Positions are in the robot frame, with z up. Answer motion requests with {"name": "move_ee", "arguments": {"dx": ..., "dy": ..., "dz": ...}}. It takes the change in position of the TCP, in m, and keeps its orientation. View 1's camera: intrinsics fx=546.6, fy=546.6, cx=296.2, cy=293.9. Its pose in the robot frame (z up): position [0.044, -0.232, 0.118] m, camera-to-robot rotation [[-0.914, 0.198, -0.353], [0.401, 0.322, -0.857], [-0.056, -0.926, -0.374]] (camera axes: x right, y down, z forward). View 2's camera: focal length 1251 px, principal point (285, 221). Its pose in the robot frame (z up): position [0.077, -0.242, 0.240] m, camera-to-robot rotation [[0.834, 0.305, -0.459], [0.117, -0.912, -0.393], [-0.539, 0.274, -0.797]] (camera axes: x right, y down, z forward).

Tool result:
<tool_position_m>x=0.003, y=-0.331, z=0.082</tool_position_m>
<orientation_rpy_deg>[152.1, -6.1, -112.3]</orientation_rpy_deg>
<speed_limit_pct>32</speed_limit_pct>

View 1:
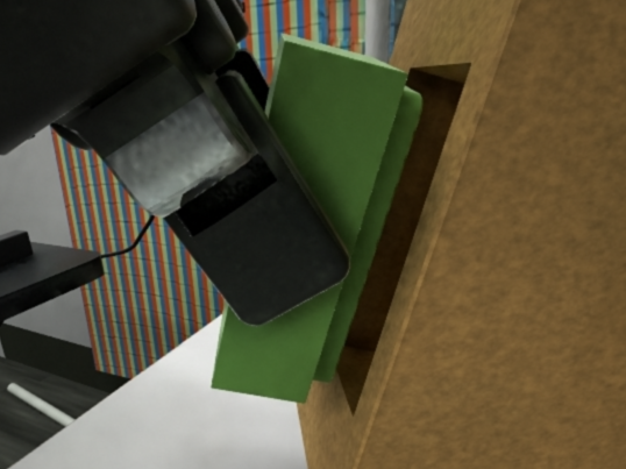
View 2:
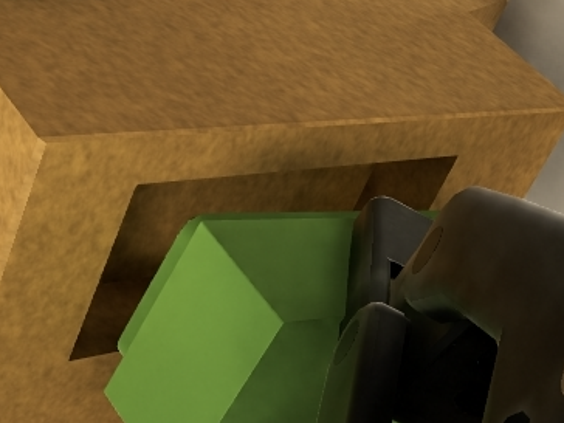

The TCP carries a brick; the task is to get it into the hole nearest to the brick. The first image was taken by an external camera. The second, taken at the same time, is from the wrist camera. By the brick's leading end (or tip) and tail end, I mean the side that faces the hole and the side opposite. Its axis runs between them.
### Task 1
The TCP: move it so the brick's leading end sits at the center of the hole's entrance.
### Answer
{"name": "move_ee", "arguments": {"dx": -0.003, "dy": 0.003, "dz": 0.000}}
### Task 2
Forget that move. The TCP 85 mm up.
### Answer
{"name": "move_ee", "arguments": {"dx": 0.000, "dy": 0.000, "dz": 0.085}}
